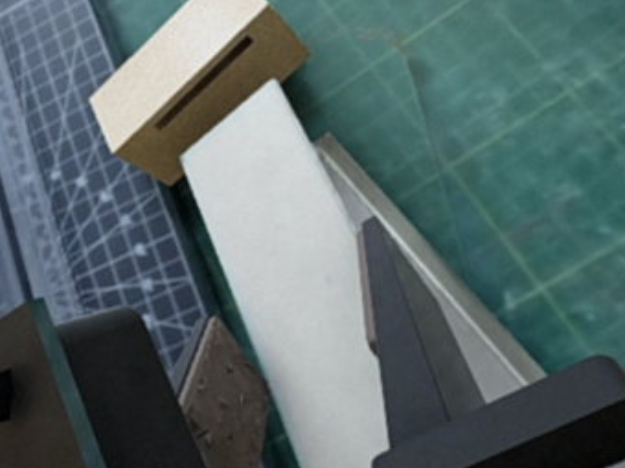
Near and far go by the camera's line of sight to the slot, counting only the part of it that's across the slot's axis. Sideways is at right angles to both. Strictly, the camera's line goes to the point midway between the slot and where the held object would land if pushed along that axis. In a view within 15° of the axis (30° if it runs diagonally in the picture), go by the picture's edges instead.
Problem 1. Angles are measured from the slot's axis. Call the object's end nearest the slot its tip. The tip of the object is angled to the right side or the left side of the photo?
It is angled to the right side.

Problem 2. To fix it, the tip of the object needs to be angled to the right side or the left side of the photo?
It needs to be angled to the left side.

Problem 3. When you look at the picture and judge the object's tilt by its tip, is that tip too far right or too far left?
The tip is too far right.

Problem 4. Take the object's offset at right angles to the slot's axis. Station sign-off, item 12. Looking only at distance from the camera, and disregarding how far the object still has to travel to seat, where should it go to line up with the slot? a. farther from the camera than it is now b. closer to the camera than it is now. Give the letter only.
b

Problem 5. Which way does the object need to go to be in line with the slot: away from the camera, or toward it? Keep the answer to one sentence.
It needs to go toward the camera.

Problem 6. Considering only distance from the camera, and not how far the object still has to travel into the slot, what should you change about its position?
Move it closer to the camera

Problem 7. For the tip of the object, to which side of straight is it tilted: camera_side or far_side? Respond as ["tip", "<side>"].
["tip", "camera_side"]

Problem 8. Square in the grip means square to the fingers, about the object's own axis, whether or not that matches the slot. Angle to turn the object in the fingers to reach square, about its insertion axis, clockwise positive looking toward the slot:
+11.3°

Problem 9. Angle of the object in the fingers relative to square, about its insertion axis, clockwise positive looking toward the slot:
-11.3°

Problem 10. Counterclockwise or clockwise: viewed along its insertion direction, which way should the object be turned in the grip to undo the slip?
It should be turned clockwise in the grip.

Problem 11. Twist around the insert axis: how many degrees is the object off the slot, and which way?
11.9°, counterclockwise

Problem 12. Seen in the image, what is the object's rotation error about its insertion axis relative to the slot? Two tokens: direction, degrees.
anticlockwise 11.9

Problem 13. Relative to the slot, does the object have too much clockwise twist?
No.
